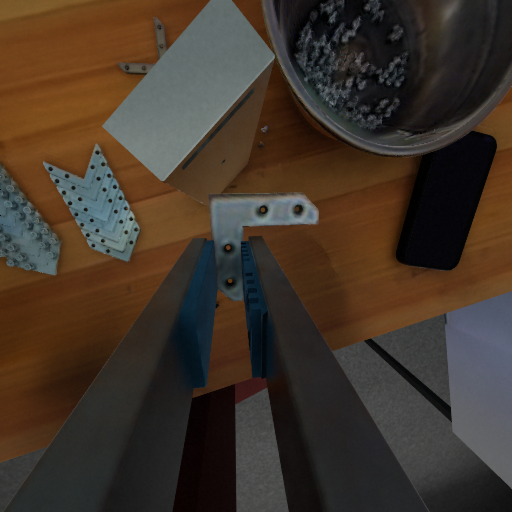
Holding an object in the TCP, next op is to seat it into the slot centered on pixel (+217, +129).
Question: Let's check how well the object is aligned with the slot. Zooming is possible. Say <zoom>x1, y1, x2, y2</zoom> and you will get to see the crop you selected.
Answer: <zoom>20, 10, 320, 310</zoom>
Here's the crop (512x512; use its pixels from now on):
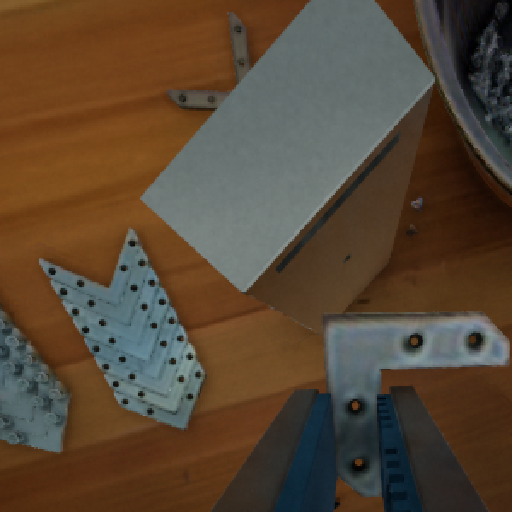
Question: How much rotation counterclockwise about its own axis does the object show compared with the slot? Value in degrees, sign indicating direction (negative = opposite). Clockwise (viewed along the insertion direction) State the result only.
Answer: 0
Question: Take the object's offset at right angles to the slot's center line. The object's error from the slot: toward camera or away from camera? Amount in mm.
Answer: Toward camera, 5.1 mm.
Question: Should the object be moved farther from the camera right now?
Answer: Yes
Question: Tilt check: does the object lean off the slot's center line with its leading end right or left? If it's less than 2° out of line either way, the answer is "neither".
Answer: neither
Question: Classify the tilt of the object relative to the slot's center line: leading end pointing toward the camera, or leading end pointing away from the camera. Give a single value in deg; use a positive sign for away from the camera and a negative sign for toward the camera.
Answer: 0
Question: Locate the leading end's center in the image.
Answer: (321, 314)
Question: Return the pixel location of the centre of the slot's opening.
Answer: (337, 204)
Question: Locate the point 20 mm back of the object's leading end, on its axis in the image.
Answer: (385, 373)
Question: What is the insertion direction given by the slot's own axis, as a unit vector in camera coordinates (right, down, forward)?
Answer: [-0.71, -0.67, -0.21]
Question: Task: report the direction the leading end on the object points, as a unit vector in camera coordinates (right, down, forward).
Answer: [-0.72, -0.66, -0.21]
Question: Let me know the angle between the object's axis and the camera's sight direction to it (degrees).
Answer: 81
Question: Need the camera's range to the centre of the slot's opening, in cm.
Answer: 9.1 cm
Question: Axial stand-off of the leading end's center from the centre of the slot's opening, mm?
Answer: 13.7 mm
